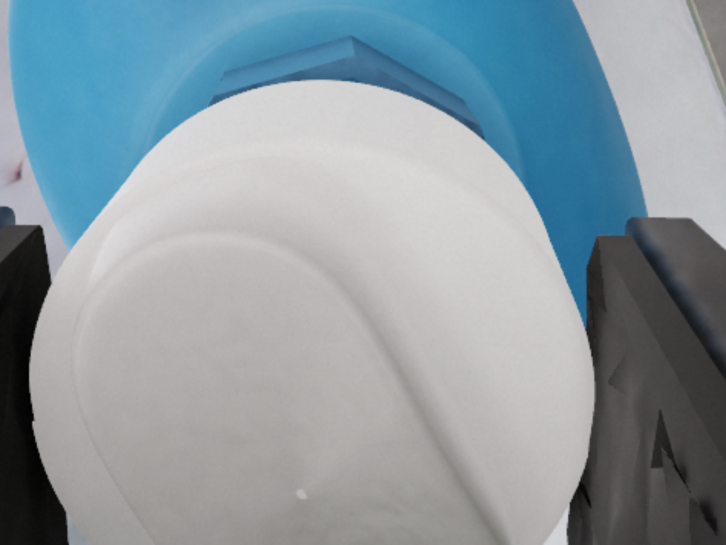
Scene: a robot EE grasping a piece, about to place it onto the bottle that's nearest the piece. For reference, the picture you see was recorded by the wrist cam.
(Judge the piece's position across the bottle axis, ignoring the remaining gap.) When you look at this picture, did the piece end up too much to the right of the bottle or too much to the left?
left
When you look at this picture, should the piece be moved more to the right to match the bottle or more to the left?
right
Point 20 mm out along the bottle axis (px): (336, 333)
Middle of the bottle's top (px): (333, 242)
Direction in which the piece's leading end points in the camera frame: [0.01, -0.42, 0.91]
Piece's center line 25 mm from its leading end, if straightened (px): (327, 469)
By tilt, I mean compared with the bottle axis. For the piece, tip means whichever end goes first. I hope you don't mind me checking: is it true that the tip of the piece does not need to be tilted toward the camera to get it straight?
Yes
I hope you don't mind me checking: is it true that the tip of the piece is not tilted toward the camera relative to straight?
No
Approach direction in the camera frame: [-0.04, -0.35, 0.93]
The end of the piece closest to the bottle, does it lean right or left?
It leans right.
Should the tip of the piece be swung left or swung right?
It should be swung left.
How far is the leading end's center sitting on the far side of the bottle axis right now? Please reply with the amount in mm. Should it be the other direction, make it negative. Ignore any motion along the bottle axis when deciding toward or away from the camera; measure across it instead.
2.7
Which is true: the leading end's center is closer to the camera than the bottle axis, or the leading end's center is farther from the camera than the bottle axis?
Farther
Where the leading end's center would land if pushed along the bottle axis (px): (325, 278)
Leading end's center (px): (325, 312)
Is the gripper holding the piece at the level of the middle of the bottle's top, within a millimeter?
No
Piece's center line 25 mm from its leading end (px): (300, 500)
